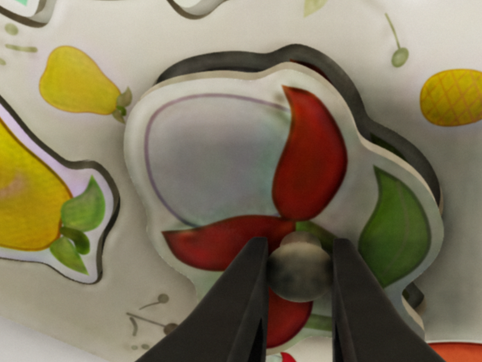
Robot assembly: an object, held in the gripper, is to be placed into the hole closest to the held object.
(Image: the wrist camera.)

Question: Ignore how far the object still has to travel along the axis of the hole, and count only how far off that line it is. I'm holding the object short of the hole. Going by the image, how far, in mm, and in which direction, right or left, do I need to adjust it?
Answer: 0.8 mm, right
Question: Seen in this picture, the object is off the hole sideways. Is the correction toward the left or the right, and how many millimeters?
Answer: Toward the right, 0.8 mm
